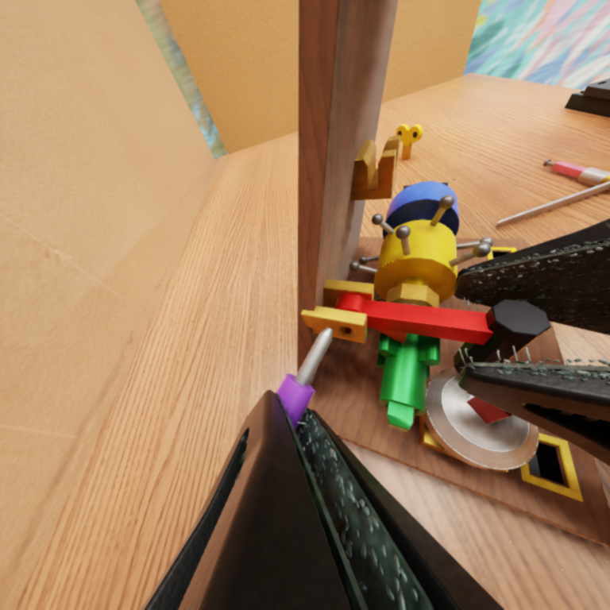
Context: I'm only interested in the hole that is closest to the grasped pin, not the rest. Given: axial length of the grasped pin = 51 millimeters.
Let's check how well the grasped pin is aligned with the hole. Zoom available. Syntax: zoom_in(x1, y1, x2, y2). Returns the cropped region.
zoom_in(270, 270, 390, 390)
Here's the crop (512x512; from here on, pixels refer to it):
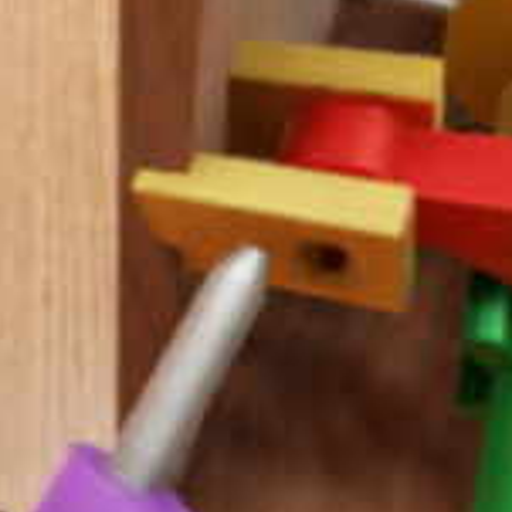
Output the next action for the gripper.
Tilt the grasped pin's tail end 12 deg to the right and 21 deg nearer to the camera, pivoting on its leading end. Shift the grasped pin 6.8 mm to the right and 3.9 mm further from the camera. Then slide it straight in.
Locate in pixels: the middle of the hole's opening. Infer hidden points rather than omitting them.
(324, 263)
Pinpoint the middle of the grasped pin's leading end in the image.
(257, 249)
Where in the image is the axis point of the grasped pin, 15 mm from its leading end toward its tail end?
(182, 385)
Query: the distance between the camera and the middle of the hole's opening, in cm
9.3 cm
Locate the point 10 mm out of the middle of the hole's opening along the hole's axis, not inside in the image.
(299, 352)
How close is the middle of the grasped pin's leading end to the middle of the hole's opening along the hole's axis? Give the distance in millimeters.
2.7 mm
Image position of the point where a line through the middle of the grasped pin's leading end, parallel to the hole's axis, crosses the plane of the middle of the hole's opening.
(264, 226)
